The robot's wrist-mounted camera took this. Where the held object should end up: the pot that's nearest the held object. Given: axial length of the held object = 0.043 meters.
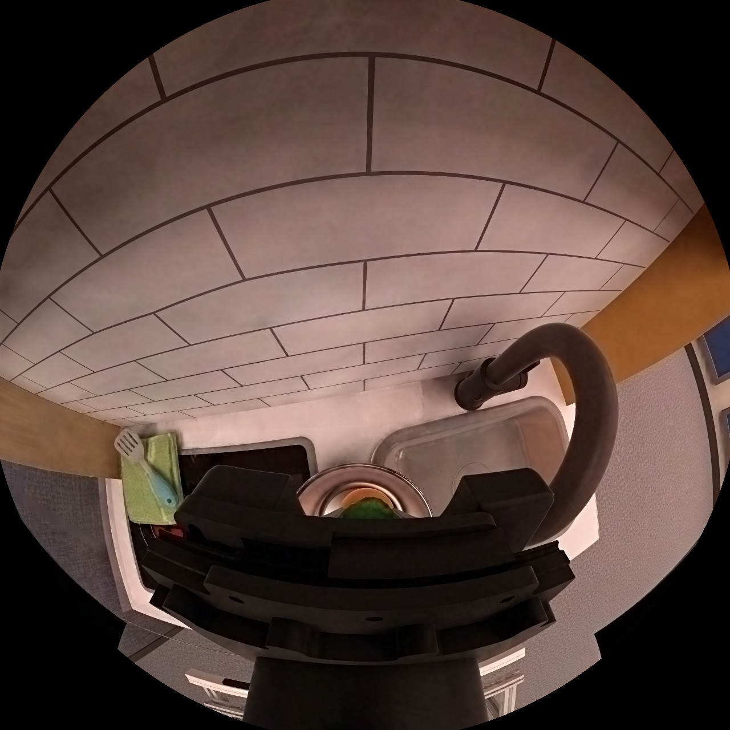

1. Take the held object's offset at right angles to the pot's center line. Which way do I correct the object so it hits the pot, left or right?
left

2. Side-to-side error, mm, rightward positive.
5.4 mm

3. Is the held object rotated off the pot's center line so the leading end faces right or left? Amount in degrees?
right, 1°

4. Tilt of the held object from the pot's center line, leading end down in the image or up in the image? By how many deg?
down, 1°

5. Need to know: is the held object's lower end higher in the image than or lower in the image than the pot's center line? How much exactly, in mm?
higher, 22.2 mm

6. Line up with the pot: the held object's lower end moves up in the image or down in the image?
down
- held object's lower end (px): [366, 512]
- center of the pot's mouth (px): [359, 534]
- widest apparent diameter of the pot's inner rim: 145 px
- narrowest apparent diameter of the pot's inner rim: 128 px
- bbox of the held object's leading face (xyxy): [340, 488, 392, 536]
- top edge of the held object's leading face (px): [366, 487]
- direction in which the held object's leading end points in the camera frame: [0.01, 0.39, 0.92]
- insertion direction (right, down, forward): [-0.01, 0.38, 0.93]

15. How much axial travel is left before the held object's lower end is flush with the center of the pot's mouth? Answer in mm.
Can't tell exactly from this far: roughly 0 to 22 mm. A closer look would help.
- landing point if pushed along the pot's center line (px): [366, 508]
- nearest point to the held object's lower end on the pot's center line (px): [358, 541]
